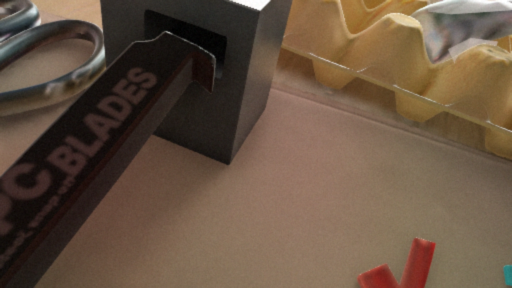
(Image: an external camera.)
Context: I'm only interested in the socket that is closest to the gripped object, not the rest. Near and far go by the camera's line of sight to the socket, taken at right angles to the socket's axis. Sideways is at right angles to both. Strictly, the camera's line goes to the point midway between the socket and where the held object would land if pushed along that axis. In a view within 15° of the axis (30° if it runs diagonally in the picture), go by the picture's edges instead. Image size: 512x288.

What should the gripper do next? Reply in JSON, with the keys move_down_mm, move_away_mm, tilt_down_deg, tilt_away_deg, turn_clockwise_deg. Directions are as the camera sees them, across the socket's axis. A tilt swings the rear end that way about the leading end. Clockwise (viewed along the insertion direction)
{"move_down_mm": -2.3, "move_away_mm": 1.7, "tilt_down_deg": -7, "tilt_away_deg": -9, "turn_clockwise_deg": -2}
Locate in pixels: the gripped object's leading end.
x=186, y=52
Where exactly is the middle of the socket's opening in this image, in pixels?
x=183, y=44
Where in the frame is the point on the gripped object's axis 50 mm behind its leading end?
x=87, y=169
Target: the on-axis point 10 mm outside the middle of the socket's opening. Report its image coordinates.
x=168, y=57
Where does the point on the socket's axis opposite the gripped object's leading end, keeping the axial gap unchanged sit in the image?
x=178, y=49
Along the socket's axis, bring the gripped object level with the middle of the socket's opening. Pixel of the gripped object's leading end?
x=191, y=47
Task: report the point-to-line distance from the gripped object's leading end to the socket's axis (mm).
2.9 mm
